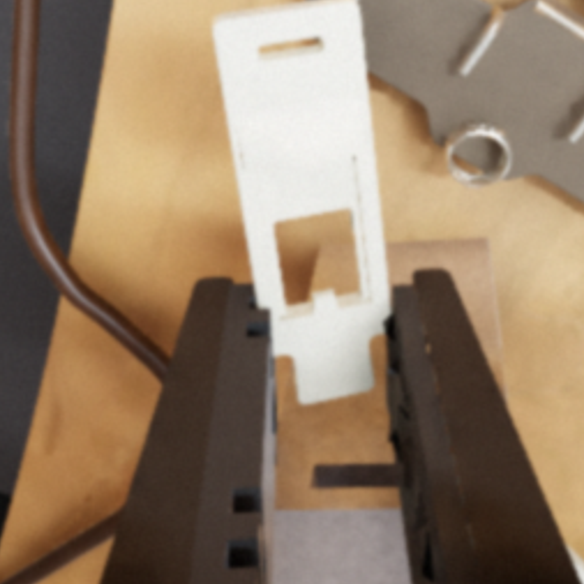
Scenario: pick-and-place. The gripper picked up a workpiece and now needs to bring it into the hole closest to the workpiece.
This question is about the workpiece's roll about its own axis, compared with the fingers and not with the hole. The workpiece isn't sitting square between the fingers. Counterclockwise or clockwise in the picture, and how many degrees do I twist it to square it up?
Clockwise, 7°

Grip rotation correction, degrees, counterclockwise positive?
-7°

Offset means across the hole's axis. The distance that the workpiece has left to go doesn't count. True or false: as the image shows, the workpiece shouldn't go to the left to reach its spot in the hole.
True

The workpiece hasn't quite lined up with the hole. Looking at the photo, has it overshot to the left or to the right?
It has overshot to the left.

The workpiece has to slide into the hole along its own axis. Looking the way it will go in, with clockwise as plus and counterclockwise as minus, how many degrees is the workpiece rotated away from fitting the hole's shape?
-16°

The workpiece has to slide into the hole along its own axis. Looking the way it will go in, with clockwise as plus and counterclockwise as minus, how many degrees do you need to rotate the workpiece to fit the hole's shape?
+16°
